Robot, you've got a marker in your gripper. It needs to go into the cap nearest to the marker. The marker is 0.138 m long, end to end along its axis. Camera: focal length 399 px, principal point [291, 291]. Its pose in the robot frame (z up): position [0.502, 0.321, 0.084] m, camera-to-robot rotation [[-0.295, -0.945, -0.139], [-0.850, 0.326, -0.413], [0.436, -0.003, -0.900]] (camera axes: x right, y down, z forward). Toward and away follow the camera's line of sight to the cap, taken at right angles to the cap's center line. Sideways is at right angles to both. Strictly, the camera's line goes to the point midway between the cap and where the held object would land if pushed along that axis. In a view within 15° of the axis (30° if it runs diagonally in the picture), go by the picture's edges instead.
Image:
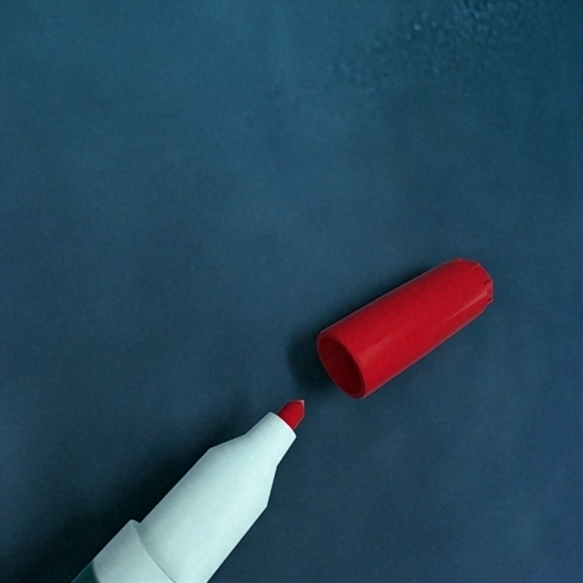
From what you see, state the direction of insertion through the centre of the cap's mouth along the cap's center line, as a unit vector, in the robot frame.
[0.10, -1.00, 0.00]
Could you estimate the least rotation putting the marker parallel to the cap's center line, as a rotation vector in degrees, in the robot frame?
[-6, -1, -14]
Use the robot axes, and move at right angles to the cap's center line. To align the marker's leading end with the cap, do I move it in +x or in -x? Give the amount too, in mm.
-x, 0.1 mm
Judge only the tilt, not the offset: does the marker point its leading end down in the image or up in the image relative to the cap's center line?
Up
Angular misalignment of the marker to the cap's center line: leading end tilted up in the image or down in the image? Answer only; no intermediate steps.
Up
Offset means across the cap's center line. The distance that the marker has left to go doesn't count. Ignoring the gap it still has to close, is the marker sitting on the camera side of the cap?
Yes
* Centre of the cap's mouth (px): [339, 365]
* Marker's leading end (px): [303, 399]
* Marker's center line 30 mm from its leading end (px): [187, 534]
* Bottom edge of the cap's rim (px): [357, 394]
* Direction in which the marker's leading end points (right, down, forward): [0.65, -0.62, 0.44]
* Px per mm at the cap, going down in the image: 4.6
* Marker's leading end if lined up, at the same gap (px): [293, 394]
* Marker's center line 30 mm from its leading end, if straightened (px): [159, 493]
